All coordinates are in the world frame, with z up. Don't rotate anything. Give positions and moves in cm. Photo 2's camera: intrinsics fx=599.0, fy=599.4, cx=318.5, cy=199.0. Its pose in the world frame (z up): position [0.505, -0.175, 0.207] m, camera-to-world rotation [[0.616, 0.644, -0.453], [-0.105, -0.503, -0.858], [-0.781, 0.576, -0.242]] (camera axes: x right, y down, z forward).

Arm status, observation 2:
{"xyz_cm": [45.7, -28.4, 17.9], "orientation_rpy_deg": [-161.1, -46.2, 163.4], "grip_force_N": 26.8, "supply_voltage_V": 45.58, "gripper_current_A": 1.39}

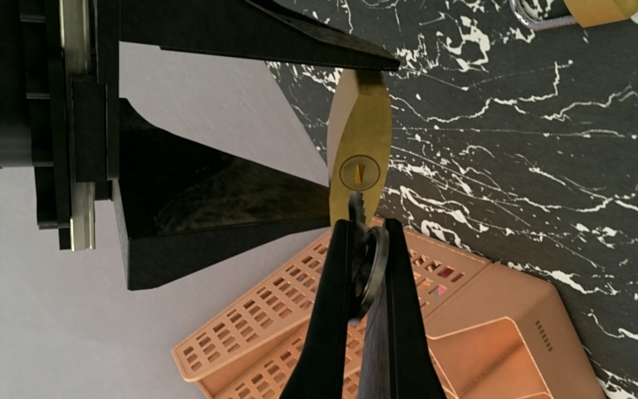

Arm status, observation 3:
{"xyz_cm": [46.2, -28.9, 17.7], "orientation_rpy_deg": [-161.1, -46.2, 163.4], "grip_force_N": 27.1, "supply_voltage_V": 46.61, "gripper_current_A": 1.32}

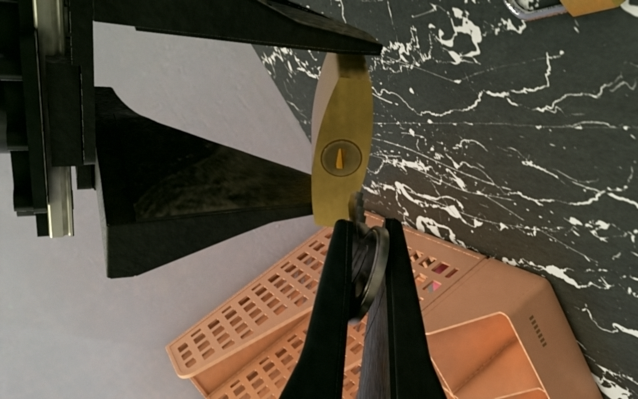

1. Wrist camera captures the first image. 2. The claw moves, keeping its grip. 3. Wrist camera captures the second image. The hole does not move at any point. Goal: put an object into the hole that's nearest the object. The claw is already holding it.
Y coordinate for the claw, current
-28.9
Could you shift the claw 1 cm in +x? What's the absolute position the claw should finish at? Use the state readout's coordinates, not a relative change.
[47.2, -28.9, 17.7]
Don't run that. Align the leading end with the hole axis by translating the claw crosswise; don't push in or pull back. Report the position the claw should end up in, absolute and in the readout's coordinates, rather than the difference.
[46.3, -29.3, 18.0]
